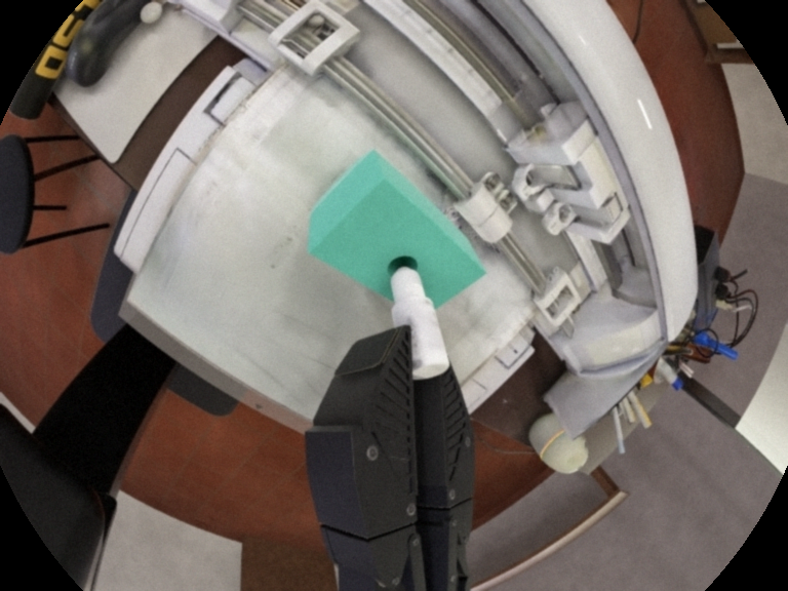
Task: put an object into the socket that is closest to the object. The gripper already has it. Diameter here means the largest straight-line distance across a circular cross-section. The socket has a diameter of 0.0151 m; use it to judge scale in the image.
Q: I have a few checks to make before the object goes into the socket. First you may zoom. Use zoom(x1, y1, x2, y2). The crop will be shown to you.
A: zoom(310, 220, 480, 390)
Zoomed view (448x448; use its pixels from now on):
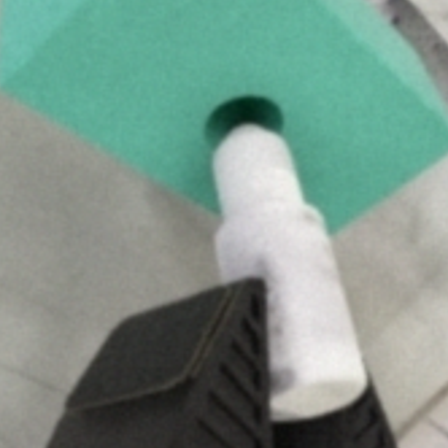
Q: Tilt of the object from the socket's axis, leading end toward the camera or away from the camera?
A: toward
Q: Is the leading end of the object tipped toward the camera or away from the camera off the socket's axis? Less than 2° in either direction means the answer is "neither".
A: toward
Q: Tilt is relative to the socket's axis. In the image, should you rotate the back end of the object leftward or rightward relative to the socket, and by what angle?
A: Rightward, 2°
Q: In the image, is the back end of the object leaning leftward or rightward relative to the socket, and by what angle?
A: Leftward, 2°
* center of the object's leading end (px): (245, 134)
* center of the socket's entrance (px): (244, 126)
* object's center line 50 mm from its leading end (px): (306, 389)
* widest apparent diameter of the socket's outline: 81 px
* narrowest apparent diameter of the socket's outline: 58 px
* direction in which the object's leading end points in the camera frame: [-0.17, -0.81, 0.55]
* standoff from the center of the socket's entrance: 1.9 mm
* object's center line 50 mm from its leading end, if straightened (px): (312, 370)
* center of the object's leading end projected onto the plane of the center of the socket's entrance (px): (243, 127)
